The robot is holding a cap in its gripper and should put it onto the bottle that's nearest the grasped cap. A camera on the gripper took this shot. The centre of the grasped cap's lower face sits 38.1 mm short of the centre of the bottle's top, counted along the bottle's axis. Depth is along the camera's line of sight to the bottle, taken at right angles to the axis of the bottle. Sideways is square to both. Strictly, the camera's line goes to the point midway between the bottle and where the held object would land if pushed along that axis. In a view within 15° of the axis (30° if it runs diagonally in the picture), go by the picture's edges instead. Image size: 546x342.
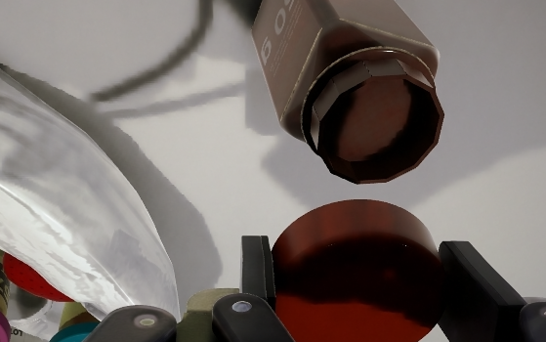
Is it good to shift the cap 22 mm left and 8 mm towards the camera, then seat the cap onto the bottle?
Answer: No. That move goes the wrong way. Swing the cap's back end 4.1° right and 6.7° away from the camera, pivoting on its leading end. Move the cap 22 mm right and 8 mm towards the camera. Then slide it straight on.
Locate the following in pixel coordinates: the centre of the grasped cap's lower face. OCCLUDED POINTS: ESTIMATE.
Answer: [350, 267]
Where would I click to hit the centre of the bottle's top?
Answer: [380, 133]
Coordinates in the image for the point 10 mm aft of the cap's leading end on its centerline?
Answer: [356, 292]
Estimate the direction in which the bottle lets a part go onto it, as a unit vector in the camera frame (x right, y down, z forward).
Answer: [-0.07, -0.63, 0.77]
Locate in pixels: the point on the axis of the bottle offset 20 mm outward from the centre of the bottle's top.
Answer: [401, 171]
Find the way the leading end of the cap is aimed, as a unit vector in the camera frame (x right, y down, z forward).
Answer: [0.05, -0.57, 0.82]
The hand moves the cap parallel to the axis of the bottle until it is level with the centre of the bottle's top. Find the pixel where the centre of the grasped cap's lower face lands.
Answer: [319, 183]
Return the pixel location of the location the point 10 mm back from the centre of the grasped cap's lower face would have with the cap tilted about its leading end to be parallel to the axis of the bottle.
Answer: [360, 294]
